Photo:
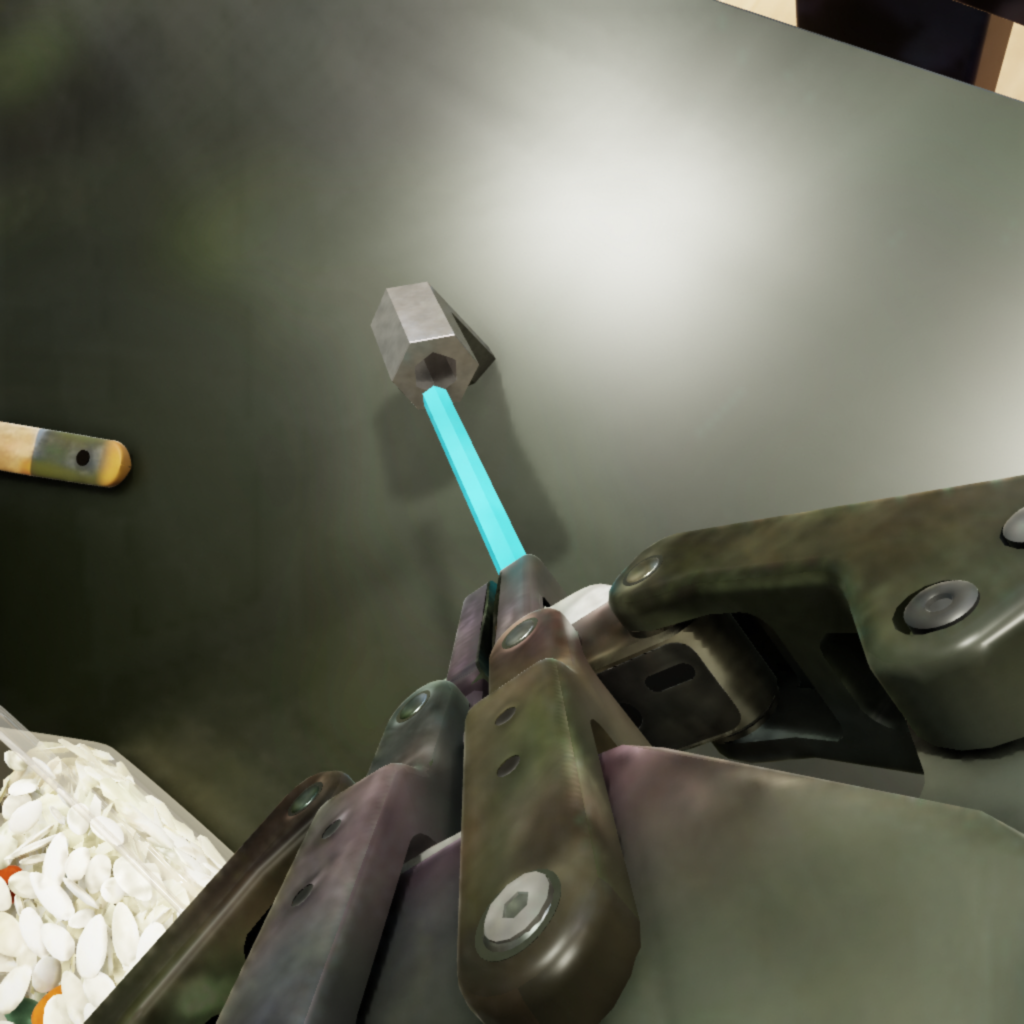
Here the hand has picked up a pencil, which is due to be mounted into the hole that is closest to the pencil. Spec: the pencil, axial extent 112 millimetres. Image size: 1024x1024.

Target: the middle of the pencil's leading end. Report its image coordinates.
(435, 397)
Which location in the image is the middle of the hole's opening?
(436, 373)
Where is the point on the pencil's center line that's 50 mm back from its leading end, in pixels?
(483, 511)
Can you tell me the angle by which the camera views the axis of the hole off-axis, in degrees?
32 degrees
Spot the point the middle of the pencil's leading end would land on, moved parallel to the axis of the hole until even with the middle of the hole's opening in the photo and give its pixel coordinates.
(420, 364)
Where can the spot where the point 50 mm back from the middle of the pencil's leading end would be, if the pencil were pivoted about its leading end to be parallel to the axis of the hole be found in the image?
(485, 513)
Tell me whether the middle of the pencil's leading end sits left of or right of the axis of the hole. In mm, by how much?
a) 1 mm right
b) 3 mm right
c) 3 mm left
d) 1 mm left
c
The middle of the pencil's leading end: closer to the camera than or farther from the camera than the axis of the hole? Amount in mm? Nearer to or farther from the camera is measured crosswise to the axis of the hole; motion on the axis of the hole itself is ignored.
closer, 5 mm
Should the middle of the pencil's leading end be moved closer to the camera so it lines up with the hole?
no
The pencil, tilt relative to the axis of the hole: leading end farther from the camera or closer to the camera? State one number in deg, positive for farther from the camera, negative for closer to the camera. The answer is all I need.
+1
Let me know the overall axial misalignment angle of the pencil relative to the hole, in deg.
1 degree
